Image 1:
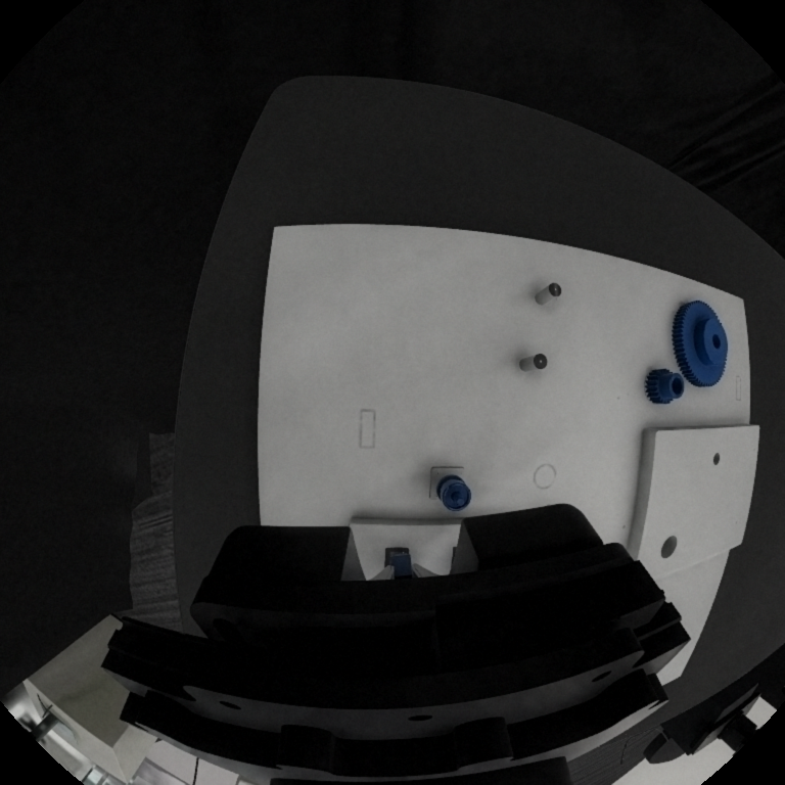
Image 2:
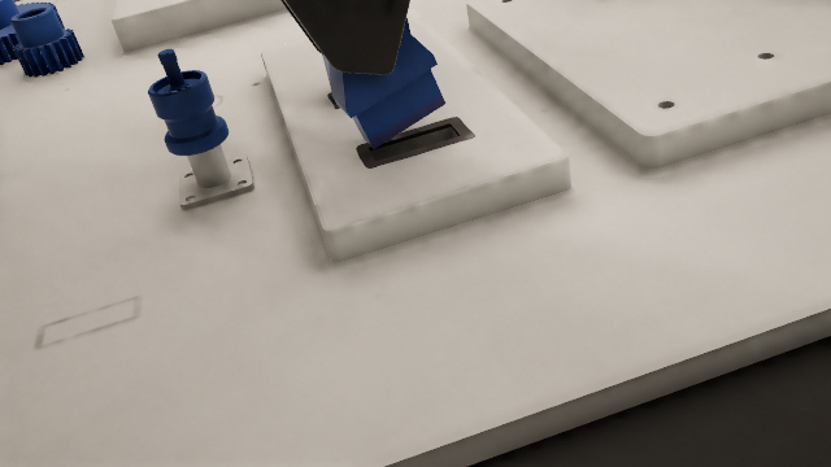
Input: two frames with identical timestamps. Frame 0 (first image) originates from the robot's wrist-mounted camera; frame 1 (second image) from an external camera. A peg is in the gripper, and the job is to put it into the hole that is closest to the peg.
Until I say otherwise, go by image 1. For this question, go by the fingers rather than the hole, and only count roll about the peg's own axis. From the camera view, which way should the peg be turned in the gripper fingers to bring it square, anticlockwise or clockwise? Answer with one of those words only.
clockwise
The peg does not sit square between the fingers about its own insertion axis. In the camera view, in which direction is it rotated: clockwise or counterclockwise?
Counterclockwise
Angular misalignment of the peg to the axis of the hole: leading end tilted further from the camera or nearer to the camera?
Further
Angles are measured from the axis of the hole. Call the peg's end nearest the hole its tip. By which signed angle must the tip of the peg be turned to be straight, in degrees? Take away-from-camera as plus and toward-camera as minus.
-13°
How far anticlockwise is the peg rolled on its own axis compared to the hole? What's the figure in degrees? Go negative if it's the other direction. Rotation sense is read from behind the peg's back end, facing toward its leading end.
8
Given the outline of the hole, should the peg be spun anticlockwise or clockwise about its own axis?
Clockwise
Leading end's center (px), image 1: [402, 570]
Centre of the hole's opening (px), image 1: [396, 567]
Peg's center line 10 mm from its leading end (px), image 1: [402, 575]
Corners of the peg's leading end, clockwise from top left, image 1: [393, 554], [406, 552], [410, 586], [398, 587]
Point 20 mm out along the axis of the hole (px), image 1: [398, 586]
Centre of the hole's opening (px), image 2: [413, 142]
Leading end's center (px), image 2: [404, 121]
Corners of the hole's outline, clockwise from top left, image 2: [367, 147], [450, 123], [461, 136], [375, 162]
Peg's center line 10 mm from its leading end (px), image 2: [385, 83]
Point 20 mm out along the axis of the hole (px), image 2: [395, 55]
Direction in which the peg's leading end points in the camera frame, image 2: [0.38, 0.71, 0.59]
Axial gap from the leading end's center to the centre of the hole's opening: 4 mm
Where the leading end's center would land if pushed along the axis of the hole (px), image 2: [408, 137]
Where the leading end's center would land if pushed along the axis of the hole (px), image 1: [402, 566]
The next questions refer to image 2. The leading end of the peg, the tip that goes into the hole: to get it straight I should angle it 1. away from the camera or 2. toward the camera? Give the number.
2
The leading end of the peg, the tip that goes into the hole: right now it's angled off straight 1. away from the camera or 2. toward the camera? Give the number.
1
